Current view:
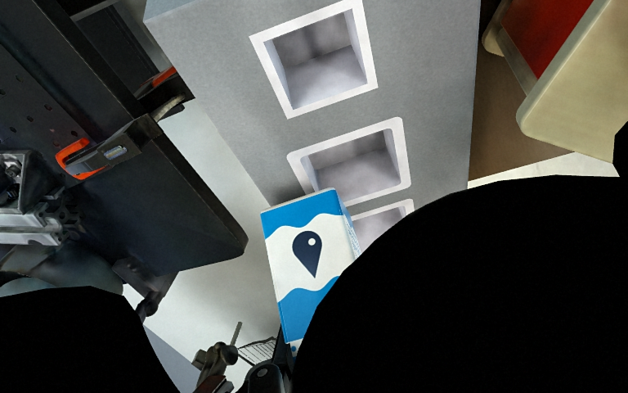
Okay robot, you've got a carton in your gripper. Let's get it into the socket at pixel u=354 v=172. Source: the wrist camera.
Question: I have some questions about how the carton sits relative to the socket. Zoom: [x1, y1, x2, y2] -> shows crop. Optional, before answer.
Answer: [160, 40, 460, 340]
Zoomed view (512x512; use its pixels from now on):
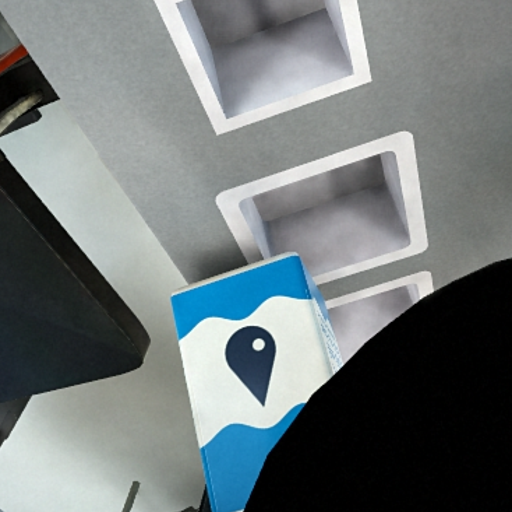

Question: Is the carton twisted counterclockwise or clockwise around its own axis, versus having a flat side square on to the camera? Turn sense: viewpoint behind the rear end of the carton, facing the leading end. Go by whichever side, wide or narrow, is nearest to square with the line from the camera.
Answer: Counterclockwise

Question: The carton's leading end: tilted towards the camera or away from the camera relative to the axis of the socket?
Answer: Towards

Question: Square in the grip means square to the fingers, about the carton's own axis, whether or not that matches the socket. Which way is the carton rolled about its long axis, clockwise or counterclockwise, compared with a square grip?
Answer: Counterclockwise

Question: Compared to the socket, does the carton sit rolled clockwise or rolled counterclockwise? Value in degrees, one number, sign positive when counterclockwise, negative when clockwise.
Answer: 2

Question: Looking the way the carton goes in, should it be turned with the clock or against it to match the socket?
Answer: With it

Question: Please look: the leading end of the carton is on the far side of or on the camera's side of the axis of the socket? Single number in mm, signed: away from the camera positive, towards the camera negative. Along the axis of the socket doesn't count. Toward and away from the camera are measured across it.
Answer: 13.4

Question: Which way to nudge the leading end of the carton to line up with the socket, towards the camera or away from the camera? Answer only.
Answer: Towards

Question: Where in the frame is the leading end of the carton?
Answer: (249,291)

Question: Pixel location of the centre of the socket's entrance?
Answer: (330,225)

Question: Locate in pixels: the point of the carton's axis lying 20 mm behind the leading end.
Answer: (264,351)

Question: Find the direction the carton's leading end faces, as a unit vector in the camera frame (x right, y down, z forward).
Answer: [-0.23, -0.87, 0.44]

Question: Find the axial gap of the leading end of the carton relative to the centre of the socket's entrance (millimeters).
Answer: 6.3

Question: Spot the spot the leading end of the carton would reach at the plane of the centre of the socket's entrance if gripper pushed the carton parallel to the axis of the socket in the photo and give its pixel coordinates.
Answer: (246,275)
